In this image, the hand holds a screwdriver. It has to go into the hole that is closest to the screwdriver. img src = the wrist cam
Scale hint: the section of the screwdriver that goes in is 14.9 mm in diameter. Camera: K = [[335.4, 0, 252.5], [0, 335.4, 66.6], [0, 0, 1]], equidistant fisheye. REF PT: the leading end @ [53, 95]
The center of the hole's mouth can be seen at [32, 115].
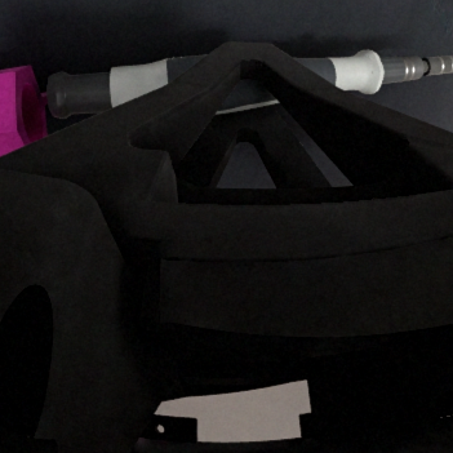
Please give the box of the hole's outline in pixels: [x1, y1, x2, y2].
[21, 83, 42, 147]
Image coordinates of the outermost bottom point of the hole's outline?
[38, 146]
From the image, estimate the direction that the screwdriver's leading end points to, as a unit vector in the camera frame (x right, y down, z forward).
[-0.96, 0.07, -0.26]
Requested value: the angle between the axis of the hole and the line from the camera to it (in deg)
72°
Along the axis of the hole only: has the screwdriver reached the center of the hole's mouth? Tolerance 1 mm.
no
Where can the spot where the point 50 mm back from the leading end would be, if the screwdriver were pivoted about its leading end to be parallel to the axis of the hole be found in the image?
[218, 70]
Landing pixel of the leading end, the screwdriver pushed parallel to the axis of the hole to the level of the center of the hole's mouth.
[38, 97]
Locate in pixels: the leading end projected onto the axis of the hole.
[49, 112]
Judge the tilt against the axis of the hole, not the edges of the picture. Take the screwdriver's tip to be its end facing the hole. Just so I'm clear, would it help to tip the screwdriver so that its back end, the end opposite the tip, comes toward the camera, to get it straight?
No
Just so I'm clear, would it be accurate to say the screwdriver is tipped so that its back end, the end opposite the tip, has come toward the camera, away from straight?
Yes
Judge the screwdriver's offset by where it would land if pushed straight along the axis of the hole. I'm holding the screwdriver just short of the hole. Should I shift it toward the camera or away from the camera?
I should shift it toward the camera.
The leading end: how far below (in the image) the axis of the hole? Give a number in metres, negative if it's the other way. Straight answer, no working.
-0.004
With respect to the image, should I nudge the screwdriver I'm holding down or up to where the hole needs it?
down
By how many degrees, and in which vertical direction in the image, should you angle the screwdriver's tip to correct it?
5° down
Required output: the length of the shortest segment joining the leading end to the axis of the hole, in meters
0.009 m
